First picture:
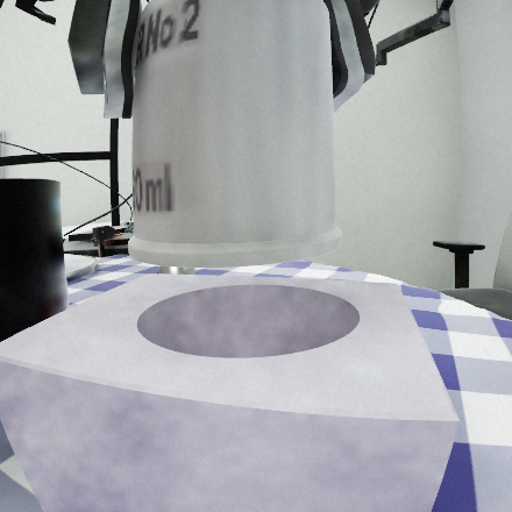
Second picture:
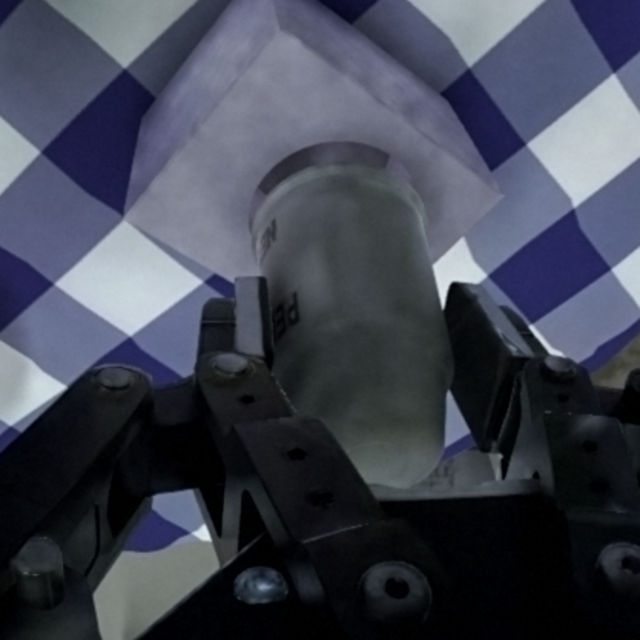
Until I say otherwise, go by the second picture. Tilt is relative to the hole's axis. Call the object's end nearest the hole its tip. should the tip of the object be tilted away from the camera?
yes

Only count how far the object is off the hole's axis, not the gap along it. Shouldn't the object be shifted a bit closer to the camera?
No

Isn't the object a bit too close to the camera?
Yes

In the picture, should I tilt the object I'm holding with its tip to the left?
Yes

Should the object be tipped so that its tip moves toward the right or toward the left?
Its tip should move toward the left.

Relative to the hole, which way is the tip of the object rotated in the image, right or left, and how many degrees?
Right, 3 degrees
